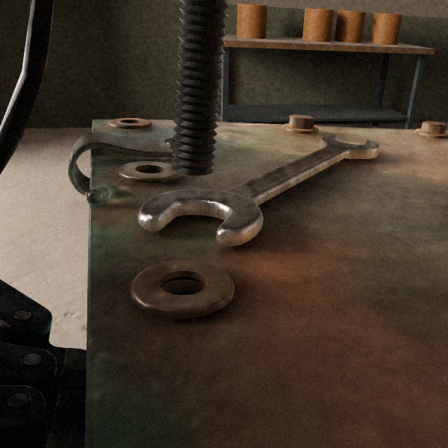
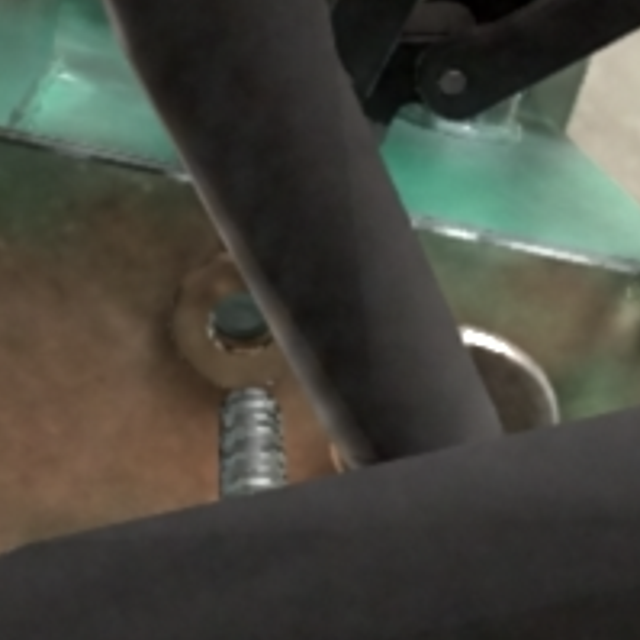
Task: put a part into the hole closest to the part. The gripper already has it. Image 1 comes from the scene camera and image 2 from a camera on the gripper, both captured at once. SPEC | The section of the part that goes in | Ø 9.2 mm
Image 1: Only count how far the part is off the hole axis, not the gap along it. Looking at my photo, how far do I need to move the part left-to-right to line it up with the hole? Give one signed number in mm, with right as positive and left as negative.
-1.3 mm
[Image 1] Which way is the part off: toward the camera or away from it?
Away from the camera, 1.0 mm.
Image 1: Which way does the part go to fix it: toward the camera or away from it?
Toward the camera, 1.0 mm.
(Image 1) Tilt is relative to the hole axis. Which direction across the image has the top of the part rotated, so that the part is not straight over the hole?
Right
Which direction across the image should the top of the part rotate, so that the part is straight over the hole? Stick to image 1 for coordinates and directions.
Left
